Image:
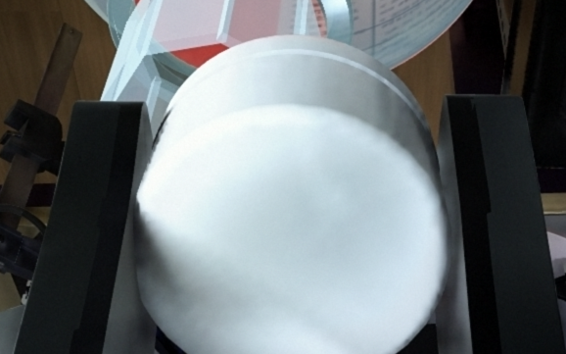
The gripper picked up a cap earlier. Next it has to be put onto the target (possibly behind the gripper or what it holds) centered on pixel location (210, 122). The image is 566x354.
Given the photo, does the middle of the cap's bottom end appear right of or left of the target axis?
right

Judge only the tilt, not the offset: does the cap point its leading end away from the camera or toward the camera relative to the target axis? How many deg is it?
away, 17.7°

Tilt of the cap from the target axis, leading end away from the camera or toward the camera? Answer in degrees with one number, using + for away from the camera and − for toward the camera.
17.7
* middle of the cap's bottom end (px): [294, 168]
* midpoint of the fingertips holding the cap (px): [297, 157]
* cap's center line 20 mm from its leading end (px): [285, 257]
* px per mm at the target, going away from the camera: 6.6
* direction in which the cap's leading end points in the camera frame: [0.05, -0.41, 0.91]
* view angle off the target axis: 40.5°
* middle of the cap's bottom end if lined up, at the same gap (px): [202, 160]
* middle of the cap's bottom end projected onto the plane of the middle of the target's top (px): [298, 130]
